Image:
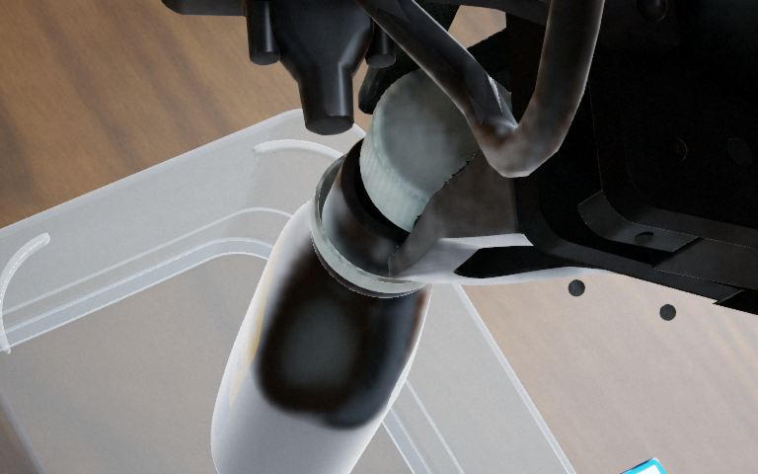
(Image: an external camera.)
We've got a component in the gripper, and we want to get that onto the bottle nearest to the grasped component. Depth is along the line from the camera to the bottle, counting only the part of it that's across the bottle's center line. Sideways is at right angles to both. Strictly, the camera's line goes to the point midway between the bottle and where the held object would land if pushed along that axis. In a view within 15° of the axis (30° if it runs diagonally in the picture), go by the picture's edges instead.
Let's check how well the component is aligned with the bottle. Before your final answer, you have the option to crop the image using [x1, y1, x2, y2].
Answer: [300, 20, 590, 310]
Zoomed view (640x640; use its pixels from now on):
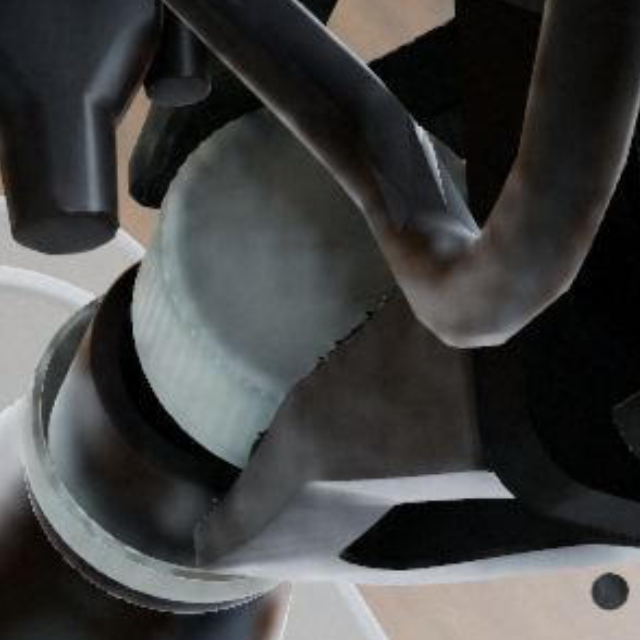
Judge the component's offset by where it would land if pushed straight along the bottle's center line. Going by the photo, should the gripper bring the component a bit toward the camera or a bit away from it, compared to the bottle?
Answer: A bit toward the camera, 2.6 mm.
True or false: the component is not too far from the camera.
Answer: False
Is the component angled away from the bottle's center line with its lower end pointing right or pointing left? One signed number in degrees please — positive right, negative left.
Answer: 3.7
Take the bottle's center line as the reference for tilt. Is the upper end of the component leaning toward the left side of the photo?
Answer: Yes
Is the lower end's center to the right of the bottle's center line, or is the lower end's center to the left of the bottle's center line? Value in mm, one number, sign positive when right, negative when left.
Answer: 4.6
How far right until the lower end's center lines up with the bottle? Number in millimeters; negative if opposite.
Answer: -4.6
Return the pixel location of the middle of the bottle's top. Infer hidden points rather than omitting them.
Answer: [229, 362]
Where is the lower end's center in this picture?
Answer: [308, 325]
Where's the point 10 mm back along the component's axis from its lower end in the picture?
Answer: [328, 272]
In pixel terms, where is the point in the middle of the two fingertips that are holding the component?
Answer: [226, 382]
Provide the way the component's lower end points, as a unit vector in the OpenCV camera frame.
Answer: [-0.14, 0.43, 0.89]
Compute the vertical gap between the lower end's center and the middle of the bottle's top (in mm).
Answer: 7.2
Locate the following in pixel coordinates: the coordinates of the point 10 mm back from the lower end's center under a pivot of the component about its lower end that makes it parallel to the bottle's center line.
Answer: [337, 270]
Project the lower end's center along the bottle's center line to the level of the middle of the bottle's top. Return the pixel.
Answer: [288, 363]
